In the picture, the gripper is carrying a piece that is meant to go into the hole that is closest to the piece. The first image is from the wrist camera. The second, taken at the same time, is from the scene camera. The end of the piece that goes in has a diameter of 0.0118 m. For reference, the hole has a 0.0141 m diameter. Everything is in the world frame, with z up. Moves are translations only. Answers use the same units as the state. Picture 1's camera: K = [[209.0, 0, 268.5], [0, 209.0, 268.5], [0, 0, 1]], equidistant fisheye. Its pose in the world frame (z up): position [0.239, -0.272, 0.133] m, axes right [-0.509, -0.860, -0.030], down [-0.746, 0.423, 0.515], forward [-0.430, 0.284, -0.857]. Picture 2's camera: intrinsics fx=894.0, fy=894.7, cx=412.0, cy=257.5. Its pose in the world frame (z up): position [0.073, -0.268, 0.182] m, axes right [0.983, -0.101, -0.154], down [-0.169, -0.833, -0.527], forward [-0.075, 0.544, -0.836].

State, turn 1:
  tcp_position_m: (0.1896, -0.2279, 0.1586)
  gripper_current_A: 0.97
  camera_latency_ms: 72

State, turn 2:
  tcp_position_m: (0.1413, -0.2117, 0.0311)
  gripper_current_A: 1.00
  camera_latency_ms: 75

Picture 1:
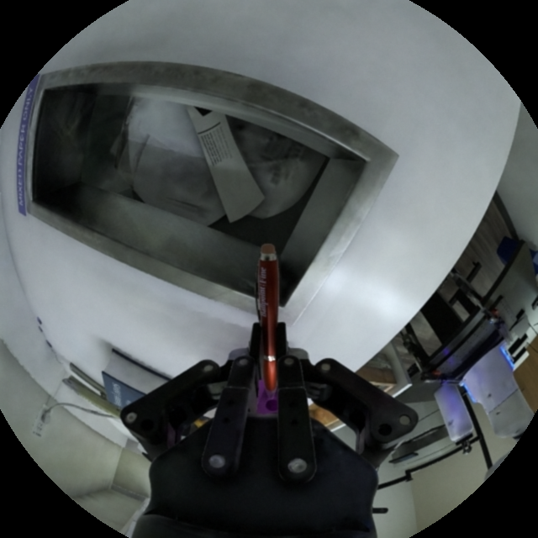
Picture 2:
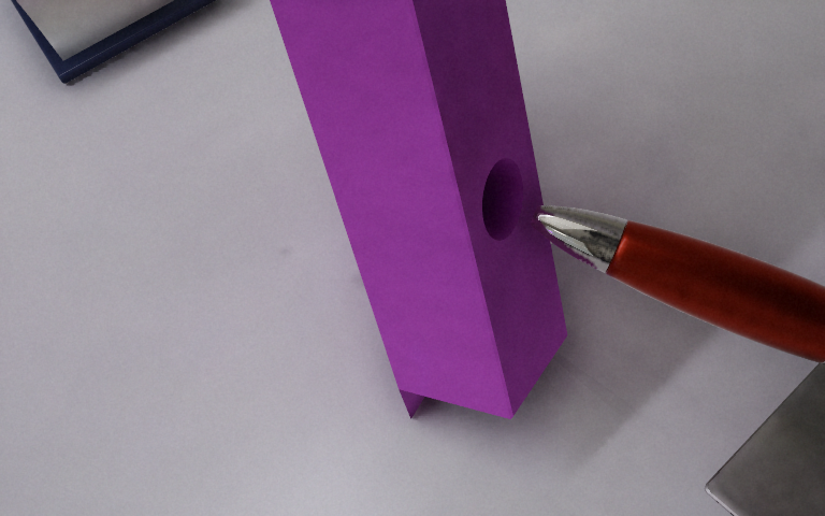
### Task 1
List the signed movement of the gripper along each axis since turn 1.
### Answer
(-0.0483, 0.0162, -0.1275)
